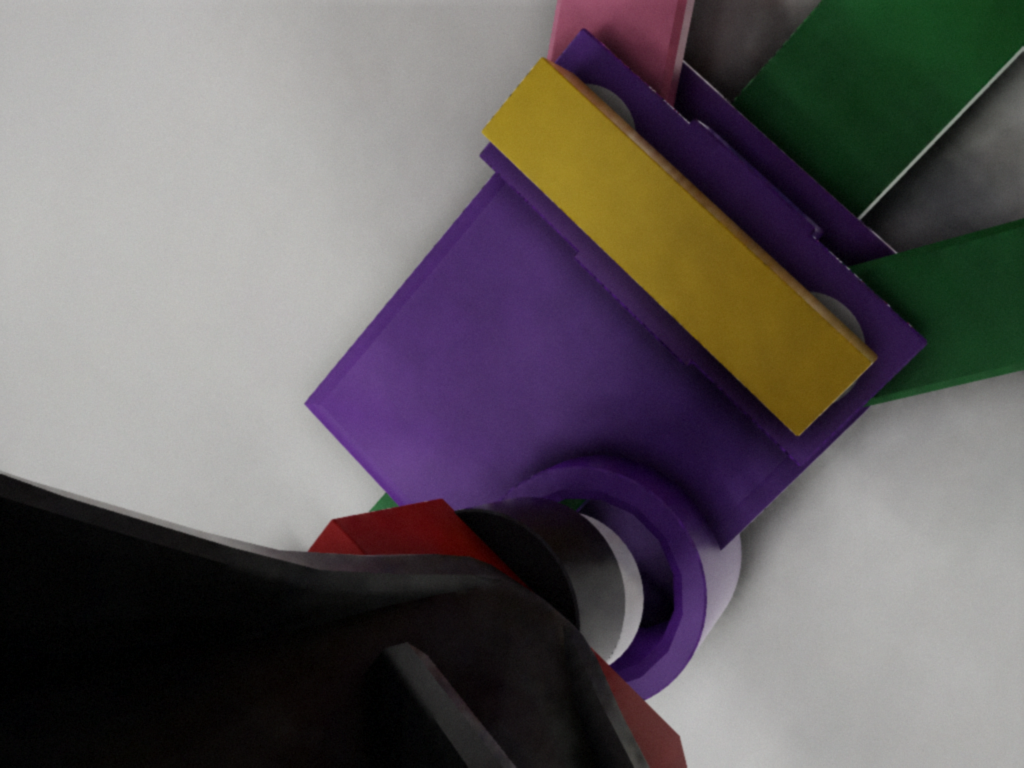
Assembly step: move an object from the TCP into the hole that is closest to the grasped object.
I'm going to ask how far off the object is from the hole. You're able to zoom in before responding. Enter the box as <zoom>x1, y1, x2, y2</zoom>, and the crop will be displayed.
<zoom>480, 400, 830, 750</zoom>
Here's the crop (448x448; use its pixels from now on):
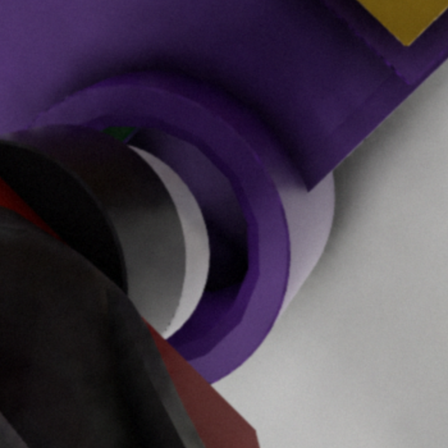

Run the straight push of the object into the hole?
Not yet. Tilt the object's back end 3° to the right and 5° toward the bottom of the picture, pivoting on its leading end. Shift the object 2.2 mm toward the bottom of the picture. Then slide it straight in.

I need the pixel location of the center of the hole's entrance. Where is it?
(132, 242)

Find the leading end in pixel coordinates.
(115, 244)

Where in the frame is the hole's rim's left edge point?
(15, 231)

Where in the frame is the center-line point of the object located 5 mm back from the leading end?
(97, 252)

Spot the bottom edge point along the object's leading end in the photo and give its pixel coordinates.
(112, 344)

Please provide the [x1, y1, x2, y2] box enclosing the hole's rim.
[16, 120, 253, 364]

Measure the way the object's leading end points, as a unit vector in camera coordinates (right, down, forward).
[0.40, 0.00, 0.92]

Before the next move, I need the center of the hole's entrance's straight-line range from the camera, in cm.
16.4 cm

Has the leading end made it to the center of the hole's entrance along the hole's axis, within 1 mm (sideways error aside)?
No

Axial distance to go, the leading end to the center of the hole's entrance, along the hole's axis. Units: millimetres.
8.9 mm

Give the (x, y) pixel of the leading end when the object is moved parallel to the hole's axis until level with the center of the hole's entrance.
(140, 223)
